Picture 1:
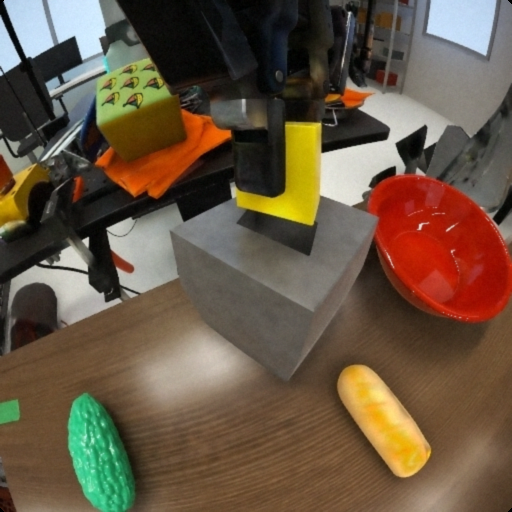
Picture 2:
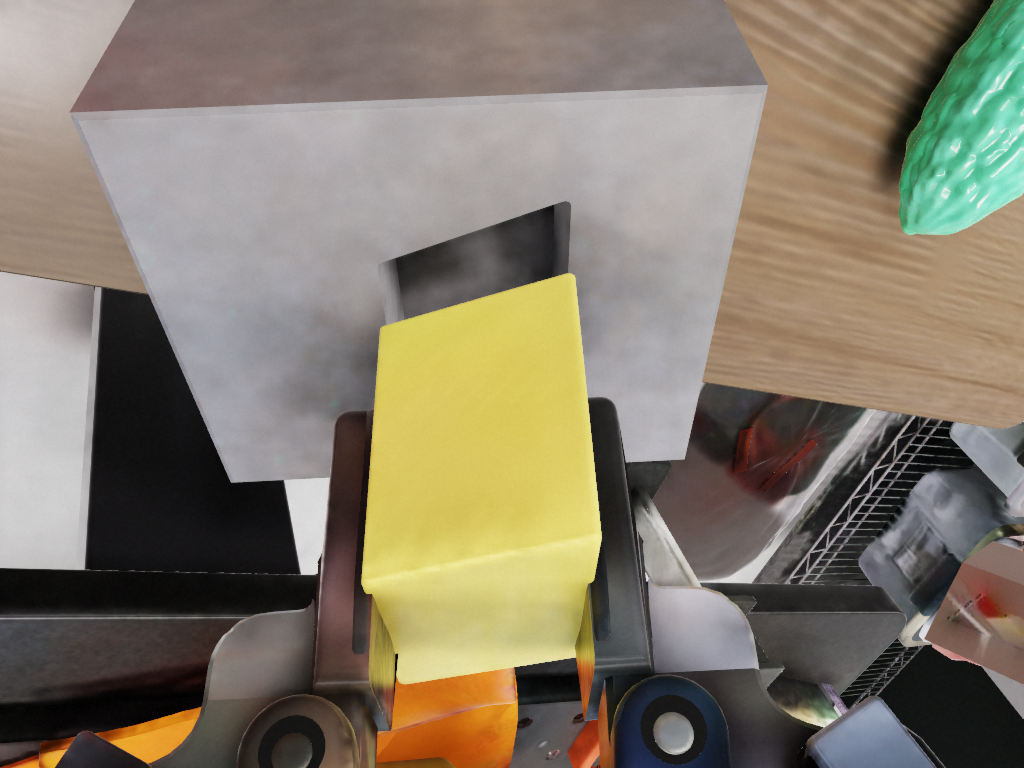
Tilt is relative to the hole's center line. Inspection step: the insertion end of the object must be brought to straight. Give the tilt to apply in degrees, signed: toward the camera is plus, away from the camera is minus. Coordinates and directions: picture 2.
-7°

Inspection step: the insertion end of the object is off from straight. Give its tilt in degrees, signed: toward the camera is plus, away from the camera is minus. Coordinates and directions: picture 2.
7°
